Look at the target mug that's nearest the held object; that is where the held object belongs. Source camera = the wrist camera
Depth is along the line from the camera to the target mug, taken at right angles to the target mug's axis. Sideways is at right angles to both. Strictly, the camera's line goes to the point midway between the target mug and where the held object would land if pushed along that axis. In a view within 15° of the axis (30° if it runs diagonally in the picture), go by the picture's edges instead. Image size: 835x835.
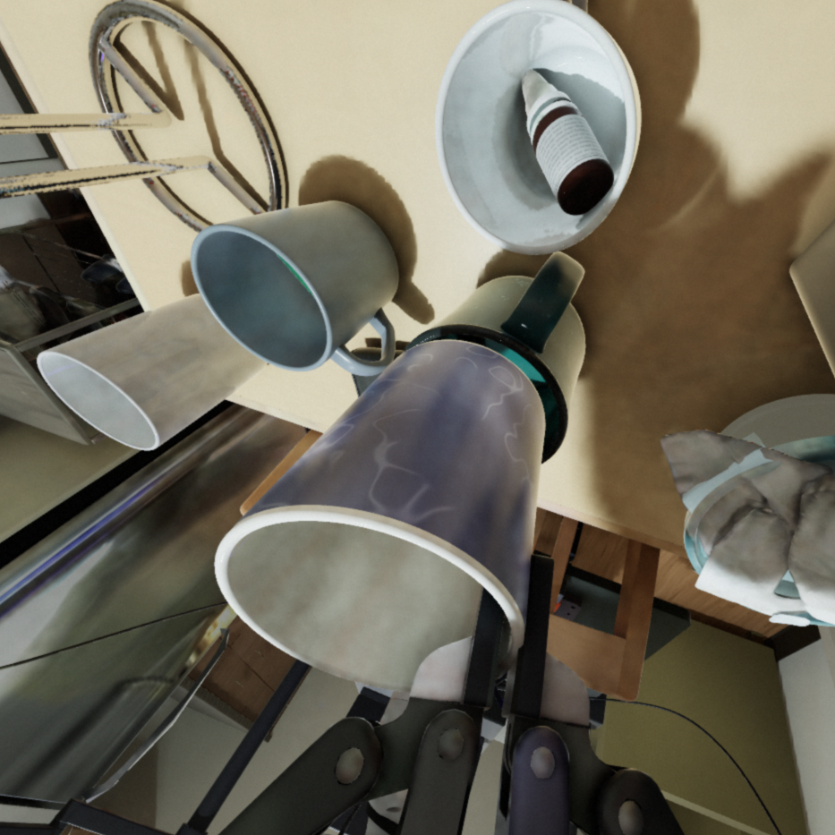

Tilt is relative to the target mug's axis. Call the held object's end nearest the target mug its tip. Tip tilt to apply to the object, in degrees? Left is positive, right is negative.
-5°

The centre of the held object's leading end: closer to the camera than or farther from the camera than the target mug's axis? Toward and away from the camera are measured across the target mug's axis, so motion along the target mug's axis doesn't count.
closer

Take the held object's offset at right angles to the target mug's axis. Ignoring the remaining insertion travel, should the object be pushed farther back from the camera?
Yes.

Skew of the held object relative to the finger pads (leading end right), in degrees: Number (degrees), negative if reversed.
2

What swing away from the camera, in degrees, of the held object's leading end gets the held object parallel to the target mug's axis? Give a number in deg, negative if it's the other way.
-10

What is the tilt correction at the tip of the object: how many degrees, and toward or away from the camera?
10° toward the camera

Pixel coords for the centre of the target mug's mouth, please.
(478, 409)

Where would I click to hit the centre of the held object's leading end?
(461, 418)

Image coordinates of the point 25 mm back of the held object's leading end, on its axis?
(445, 453)

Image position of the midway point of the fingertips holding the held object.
(518, 562)

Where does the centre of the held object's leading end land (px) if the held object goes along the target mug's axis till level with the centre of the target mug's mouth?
(492, 370)

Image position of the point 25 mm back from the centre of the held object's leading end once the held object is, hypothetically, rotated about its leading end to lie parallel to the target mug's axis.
(436, 456)

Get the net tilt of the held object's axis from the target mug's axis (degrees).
11
